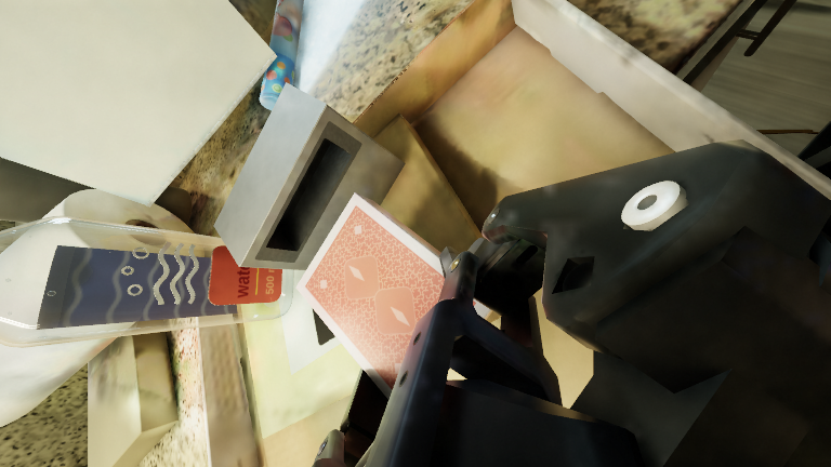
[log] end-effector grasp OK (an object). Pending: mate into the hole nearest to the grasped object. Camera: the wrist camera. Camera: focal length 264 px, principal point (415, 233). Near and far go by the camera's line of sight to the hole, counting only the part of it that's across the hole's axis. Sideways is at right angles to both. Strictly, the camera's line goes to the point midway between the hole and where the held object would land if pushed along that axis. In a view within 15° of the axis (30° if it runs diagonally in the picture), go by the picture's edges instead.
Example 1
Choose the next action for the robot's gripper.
Tilt the object's rear end 4° toward the viewer, pivoting on its leading end. Move the object 0.78 cm toward the top of the picture and 2.02 cm toward the viewer. Then slide it straight in.
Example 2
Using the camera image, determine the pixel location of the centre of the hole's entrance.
(309, 199)
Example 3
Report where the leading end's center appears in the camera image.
(334, 242)
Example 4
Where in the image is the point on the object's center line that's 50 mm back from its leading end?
(392, 297)
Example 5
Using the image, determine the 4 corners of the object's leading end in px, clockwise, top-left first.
(354, 191), (372, 200), (317, 286), (294, 287)
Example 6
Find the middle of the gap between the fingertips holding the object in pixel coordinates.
(420, 314)
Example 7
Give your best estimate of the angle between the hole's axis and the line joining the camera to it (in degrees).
39°
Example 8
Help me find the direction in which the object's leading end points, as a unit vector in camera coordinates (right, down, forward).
[-0.72, -0.55, 0.43]
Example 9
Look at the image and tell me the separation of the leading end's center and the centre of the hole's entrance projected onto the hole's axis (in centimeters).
1.81 cm
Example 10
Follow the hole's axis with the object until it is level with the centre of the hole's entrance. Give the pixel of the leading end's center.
(318, 227)
